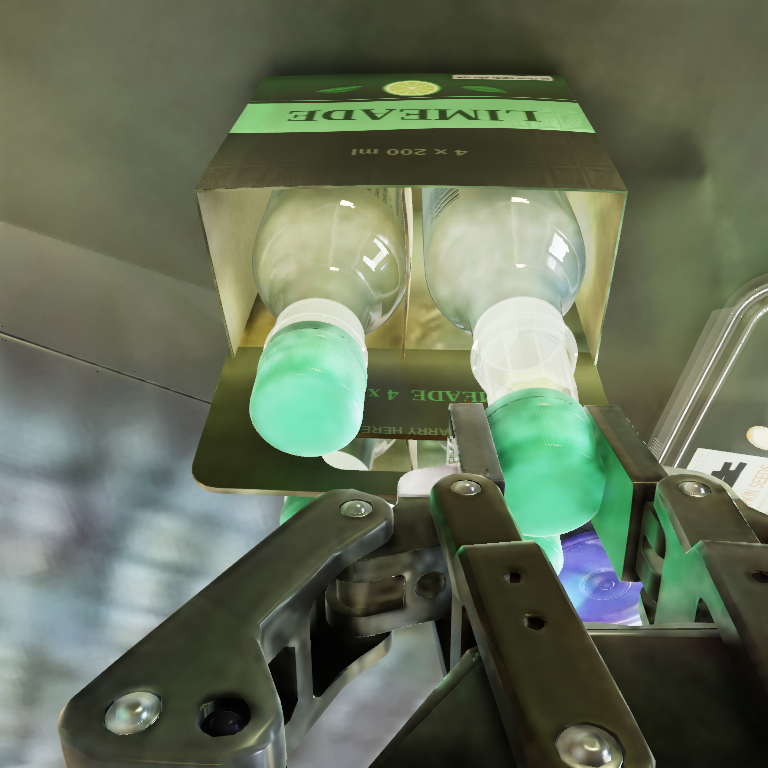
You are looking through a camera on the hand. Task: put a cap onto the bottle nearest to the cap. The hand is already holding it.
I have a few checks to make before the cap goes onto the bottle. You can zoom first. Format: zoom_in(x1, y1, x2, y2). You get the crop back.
zoom_in(390, 340, 610, 560)
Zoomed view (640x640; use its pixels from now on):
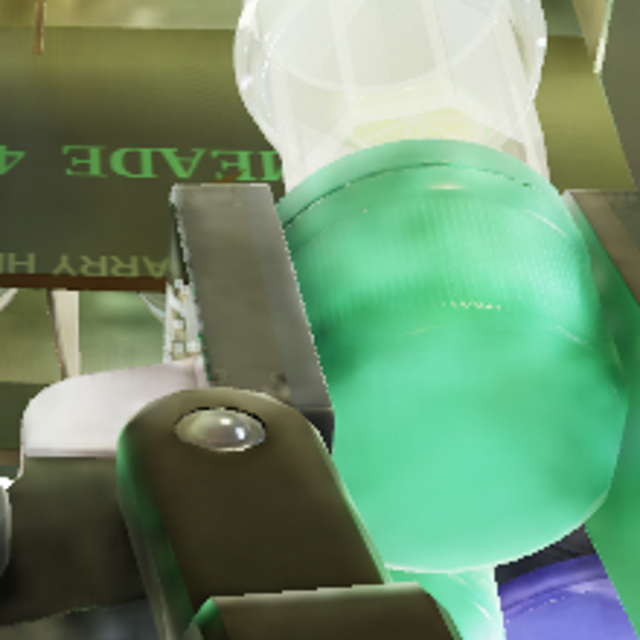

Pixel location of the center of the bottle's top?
(420, 200)

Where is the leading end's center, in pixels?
(411, 266)

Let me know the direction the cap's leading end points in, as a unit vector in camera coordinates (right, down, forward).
[0.02, -0.59, 0.81]

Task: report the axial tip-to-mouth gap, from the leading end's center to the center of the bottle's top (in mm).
2.1 mm

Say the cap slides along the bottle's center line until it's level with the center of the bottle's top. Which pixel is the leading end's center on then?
(408, 249)

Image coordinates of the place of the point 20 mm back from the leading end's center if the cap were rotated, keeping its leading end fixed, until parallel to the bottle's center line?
(448, 454)

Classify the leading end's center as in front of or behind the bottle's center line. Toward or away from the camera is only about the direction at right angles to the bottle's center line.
Behind

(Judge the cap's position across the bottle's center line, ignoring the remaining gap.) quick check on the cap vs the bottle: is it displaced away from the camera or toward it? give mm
away from the camera, 4.7 mm

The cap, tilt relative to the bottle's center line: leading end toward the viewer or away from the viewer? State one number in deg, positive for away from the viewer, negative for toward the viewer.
1
